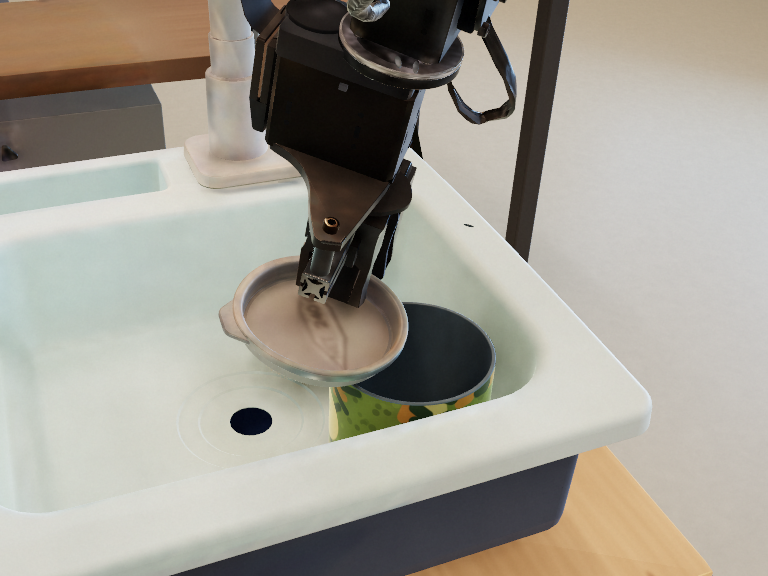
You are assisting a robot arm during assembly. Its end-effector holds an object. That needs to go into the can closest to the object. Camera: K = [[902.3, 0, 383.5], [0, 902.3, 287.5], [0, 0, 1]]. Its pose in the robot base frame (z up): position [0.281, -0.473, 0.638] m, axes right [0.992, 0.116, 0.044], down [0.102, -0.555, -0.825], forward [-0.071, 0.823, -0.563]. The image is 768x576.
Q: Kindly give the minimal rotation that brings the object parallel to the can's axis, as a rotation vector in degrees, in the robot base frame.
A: [-5, -12, 0]
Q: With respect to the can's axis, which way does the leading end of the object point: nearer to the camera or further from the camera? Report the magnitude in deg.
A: Further, 6 deg
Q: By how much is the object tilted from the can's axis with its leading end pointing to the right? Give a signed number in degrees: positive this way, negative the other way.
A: -11
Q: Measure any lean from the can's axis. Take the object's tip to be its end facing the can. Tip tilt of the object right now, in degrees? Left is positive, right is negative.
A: +11°
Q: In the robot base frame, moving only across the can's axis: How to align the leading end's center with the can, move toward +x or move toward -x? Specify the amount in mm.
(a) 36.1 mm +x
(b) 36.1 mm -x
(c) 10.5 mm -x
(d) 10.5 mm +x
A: a
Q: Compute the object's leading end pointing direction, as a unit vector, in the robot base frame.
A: [-0.20, 0.09, -0.98]
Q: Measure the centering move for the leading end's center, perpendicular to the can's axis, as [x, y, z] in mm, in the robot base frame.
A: [36.1, 3.4, 0.0]
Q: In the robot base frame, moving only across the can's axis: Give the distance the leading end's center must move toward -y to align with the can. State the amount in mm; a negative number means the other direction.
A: -3.4
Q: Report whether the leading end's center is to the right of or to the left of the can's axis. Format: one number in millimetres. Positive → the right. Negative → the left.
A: -36.2
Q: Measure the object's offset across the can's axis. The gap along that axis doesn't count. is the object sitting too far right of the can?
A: no
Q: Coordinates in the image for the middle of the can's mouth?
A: [413, 349]
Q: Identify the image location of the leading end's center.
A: [317, 329]
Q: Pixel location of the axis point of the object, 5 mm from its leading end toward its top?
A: [320, 319]
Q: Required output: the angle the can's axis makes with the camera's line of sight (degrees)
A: 52 deg
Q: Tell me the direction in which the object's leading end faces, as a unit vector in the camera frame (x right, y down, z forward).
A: [-0.23, 0.74, 0.64]
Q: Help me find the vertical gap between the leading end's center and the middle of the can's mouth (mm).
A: 7.3 mm
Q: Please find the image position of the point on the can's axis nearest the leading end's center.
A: [414, 333]
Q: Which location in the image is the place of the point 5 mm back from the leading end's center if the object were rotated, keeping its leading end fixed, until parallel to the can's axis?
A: [317, 318]
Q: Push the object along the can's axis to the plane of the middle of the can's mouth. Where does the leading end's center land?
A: [317, 344]
